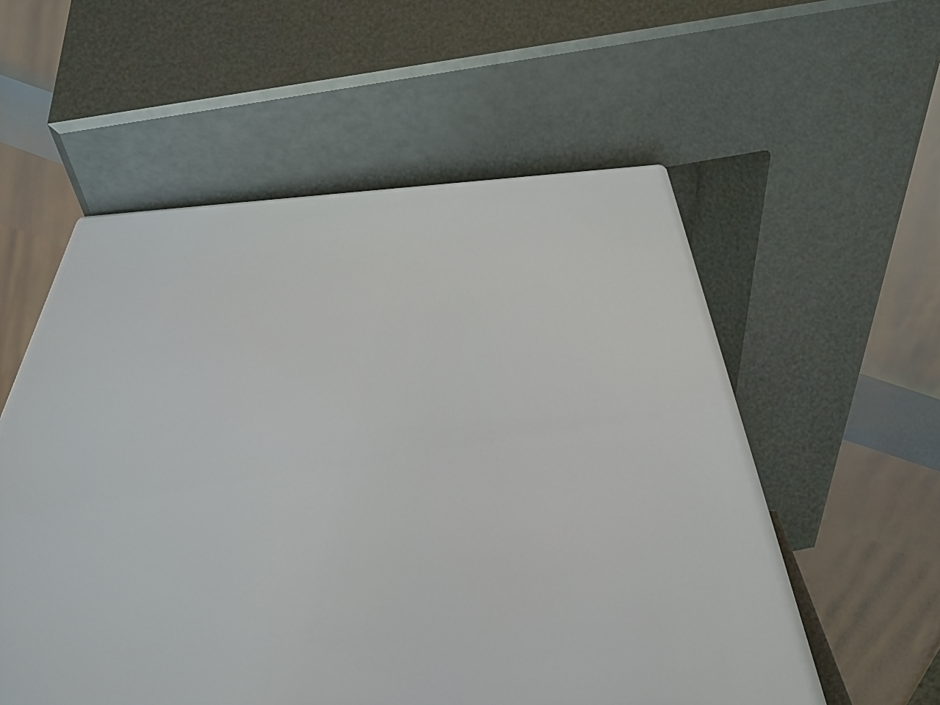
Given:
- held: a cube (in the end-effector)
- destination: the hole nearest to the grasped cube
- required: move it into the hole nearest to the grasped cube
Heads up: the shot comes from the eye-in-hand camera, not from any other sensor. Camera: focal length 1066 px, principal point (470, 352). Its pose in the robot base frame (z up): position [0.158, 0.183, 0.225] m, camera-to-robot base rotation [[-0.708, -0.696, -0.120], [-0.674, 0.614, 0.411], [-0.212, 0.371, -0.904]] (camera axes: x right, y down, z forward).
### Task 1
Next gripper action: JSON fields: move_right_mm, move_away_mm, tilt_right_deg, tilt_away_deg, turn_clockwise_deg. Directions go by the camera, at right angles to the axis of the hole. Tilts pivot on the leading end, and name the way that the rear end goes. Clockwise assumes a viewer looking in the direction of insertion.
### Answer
{"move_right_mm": 15.1, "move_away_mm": 9.6, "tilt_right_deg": 8, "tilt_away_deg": 1, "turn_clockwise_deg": 1}
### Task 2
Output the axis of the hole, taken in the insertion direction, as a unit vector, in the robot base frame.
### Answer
[0.51, 0.00, -0.86]
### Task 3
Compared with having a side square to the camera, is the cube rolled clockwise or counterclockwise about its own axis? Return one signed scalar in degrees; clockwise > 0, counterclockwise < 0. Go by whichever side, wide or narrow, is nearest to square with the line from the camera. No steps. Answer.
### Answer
-8
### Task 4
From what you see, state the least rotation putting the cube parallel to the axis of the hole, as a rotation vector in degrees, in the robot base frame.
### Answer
[5, -6, 3]
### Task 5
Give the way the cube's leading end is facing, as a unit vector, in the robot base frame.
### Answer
[0.42, -0.10, -0.90]
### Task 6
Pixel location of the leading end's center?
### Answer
(405, 394)
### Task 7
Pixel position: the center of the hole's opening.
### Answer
(518, 385)
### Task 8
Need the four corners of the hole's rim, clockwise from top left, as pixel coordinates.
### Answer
(230, 240), (771, 149), (722, 488), (325, 565)
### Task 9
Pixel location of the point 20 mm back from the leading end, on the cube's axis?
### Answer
(404, 516)
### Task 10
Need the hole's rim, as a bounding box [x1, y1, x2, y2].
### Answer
[230, 149, 771, 565]
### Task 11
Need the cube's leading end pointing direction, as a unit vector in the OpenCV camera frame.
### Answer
[-0.03, -0.69, 0.73]
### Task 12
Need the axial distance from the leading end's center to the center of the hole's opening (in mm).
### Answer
5.5
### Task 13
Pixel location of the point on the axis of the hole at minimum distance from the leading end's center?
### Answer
(526, 413)
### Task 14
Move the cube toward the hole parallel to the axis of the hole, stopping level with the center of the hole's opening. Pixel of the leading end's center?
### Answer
(400, 365)
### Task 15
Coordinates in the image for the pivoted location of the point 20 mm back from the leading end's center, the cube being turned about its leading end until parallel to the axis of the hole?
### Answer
(429, 514)
